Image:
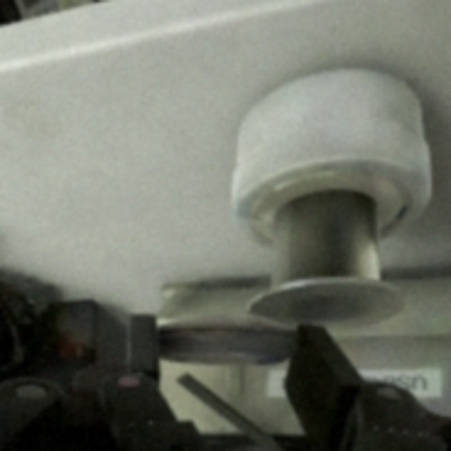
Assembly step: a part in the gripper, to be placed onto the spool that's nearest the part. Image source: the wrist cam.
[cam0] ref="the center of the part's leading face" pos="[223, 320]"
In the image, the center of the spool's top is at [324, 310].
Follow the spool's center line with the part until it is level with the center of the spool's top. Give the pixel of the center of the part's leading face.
[224, 302]

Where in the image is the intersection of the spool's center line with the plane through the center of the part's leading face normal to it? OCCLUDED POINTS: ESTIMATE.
[324, 329]

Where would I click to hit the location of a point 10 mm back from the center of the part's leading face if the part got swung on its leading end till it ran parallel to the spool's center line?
[222, 354]

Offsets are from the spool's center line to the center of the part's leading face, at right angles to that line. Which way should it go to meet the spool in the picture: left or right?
Right

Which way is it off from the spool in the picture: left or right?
Left

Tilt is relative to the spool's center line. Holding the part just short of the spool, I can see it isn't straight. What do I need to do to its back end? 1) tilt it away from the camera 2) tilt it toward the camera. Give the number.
2

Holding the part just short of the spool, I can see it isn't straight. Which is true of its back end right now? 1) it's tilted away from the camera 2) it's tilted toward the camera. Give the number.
1

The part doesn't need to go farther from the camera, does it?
Yes, it does.
